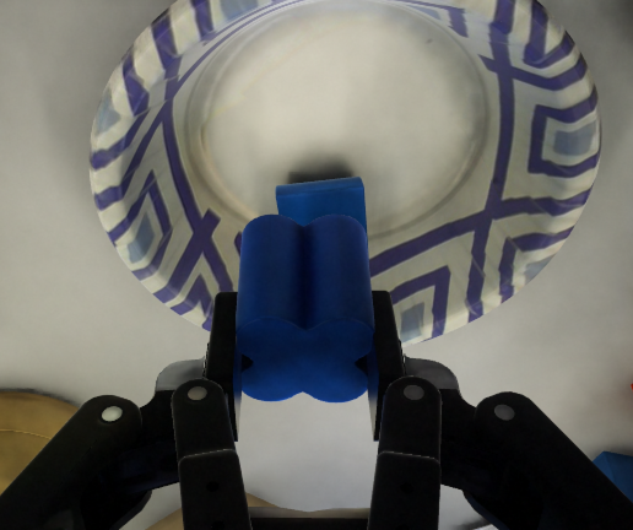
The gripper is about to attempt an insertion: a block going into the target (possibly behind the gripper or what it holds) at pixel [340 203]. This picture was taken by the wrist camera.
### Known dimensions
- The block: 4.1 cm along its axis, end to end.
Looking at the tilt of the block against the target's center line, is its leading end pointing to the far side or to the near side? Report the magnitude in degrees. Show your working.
Leading end at (303, 259)
30 mm back along its center line: (305, 335)
If it were straight, that would be at (306, 334)
The difference has a component of 0.6 px to the far side
At about 2.42 px/mm, that's 0.6 / 2.42 = 0.2 mm
Its rear end leans asin(0.2 / 30) = 0° that way
Answer: 0°

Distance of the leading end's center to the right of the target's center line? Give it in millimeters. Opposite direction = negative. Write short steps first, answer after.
Leading end at (303, 259), target at (340, 203)
Gap along the axis ≈ 11.2 mm
Pushed straight in, it lands at (302, 234)
Its miss has a component of 41.0 px left
Scale that way ≈ 3.27 px/mm
Offset = 41.0 / 3.27 = 12.5 mm
Answer: -12.5

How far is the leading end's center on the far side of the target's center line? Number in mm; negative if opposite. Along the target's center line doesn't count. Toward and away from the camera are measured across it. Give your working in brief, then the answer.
Leading end at (303, 259), target at (340, 203)
Gap along the axis ≈ 11.2 mm
Pushed straight in, it lands at (302, 234)
Its miss has a component of 28.2 px to the far side
Scale that way ≈ 2.5 px/mm
Offset = 28.2 / 2.5 = 11.3 mm
Answer: 11.3

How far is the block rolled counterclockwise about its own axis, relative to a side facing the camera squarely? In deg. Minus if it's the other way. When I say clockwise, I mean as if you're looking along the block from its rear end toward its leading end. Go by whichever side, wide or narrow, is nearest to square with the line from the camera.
-2

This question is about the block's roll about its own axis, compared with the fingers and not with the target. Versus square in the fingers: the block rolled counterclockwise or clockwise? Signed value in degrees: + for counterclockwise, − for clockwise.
0
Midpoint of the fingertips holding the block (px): (302, 313)
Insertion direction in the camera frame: [0.01, -0.69, 0.72]
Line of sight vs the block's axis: 44°
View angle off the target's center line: 39°
